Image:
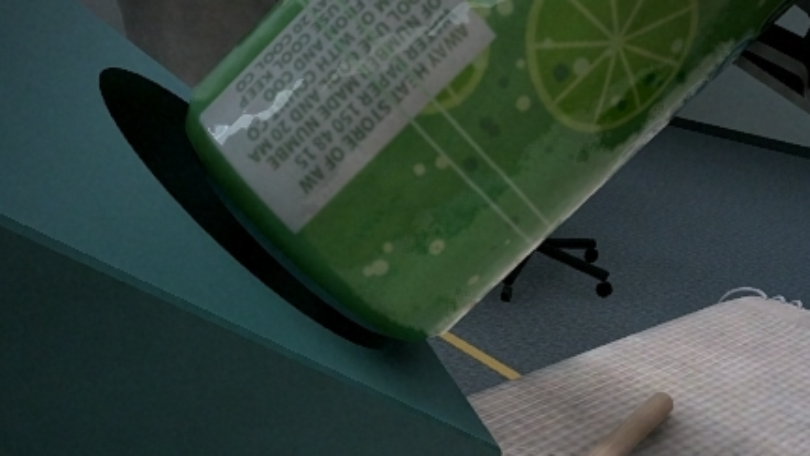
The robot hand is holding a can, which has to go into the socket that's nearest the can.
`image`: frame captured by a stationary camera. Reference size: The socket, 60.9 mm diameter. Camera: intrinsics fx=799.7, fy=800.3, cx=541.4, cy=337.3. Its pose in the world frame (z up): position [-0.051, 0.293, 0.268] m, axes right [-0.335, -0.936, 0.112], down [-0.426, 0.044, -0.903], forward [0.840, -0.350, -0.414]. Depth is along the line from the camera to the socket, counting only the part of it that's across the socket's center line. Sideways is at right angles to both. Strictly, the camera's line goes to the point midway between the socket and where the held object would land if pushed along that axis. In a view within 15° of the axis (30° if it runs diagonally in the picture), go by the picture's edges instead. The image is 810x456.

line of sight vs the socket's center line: 77°
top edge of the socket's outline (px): [115, 67]

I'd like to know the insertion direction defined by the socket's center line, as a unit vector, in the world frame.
[0.04, 0.69, -0.72]

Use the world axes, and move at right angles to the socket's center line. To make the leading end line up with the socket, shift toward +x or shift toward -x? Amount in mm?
+x, 0.5 mm
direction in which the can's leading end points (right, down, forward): [-0.73, 0.68, 0.10]
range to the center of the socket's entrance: 14.3 cm
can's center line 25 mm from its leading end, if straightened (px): [410, 139]
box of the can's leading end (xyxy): [181, 130, 407, 346]
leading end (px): [304, 239]
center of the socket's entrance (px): [264, 212]
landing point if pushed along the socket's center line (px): [299, 244]

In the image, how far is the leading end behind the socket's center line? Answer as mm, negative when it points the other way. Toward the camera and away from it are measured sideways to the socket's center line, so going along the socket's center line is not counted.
+1.5
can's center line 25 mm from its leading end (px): [408, 137]
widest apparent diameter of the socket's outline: 398 px
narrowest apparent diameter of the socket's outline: 89 px

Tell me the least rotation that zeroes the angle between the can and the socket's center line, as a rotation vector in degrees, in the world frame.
[1, 0, 0]
